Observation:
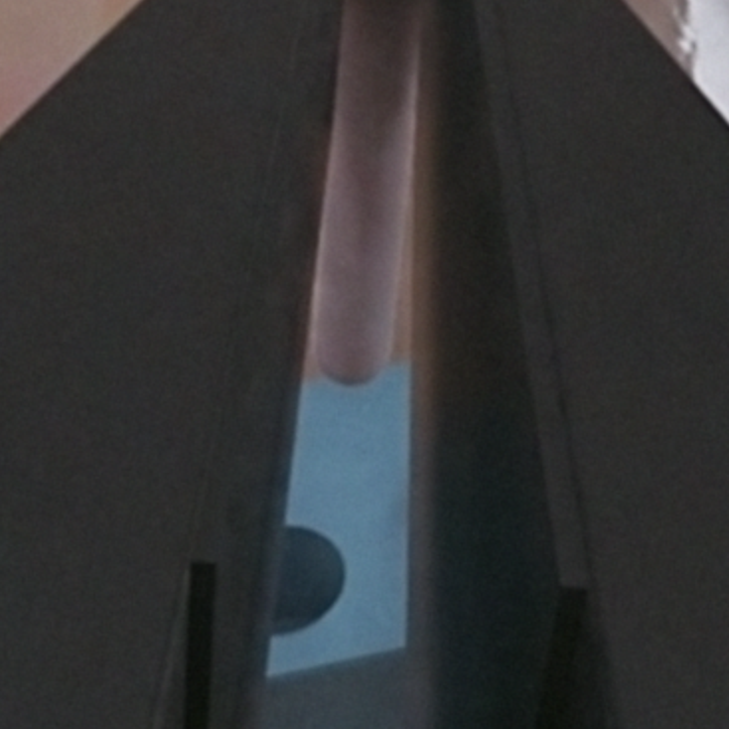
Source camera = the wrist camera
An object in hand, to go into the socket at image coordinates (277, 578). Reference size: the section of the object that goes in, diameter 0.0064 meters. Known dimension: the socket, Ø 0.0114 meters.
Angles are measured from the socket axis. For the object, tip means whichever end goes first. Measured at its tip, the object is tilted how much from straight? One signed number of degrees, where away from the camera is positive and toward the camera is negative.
+2°
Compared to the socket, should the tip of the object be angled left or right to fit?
Right.
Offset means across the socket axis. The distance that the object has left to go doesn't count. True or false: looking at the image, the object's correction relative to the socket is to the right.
False
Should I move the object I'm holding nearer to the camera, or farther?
I should move it nearer.
